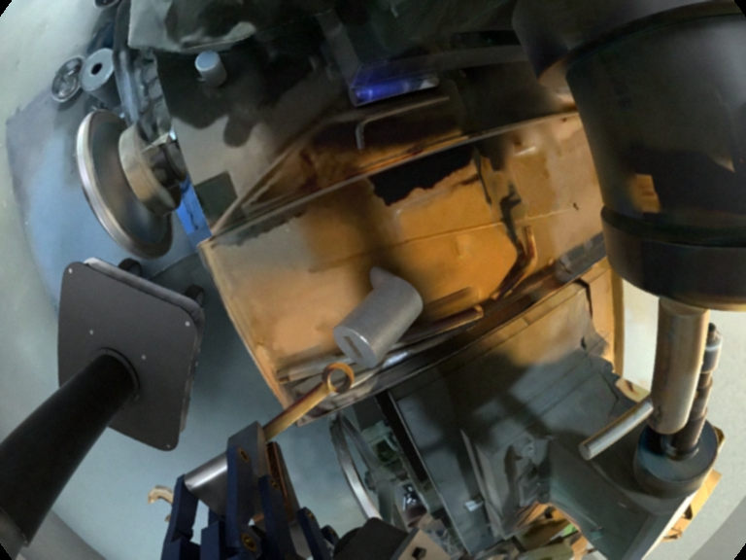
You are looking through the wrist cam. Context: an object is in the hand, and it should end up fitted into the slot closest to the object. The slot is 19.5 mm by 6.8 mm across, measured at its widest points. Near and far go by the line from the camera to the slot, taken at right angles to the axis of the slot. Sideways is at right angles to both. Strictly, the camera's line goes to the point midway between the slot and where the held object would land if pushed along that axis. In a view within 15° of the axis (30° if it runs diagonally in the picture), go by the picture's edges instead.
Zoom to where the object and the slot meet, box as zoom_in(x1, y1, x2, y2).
zoom_in(220, 290, 380, 450)
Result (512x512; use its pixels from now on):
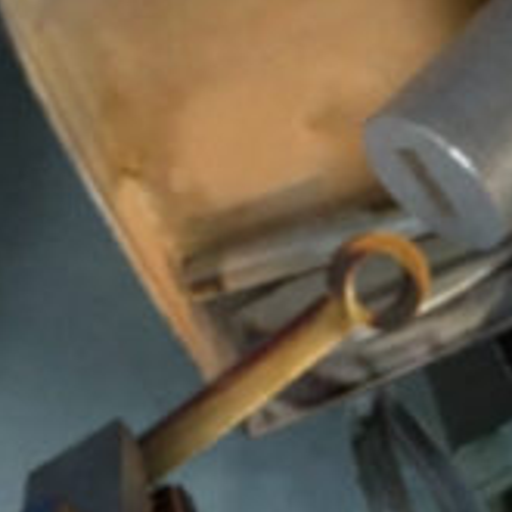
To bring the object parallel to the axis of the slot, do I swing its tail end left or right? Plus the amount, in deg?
Right, 7°
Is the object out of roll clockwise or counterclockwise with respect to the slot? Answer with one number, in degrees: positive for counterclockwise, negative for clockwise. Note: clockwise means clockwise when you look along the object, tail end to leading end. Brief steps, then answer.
Across its leading end, its midline runs from [399, 229] to [430, 271]
Matched to the slot, that would run from [401, 229] to [428, 270]
So it's rolled about 12° counterclockwise
Answer: 12
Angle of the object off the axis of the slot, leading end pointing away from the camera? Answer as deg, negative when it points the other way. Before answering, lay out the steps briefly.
If it were straight, the object would be seen about 69° from end-on
It's seen about 77° from end-on
Its tail end leans 77 - 69 = 8° farther from the camera, so its leading end points closer to the camera
Answer: -8
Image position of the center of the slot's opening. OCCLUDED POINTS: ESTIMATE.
[429, 186]
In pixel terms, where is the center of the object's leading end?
[414, 250]
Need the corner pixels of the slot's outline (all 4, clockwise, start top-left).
[394, 148], [413, 149], [465, 222], [444, 220]
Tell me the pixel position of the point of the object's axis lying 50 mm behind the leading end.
[211, 413]
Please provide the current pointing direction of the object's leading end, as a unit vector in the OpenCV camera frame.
[0.72, -0.53, 0.44]
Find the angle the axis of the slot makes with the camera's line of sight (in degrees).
66°
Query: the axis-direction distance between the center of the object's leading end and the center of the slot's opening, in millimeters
12.7 mm
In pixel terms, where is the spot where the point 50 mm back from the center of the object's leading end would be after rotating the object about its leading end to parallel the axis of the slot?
[237, 438]
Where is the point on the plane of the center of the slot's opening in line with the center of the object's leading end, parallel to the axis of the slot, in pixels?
[455, 206]
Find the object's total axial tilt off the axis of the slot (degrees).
11°
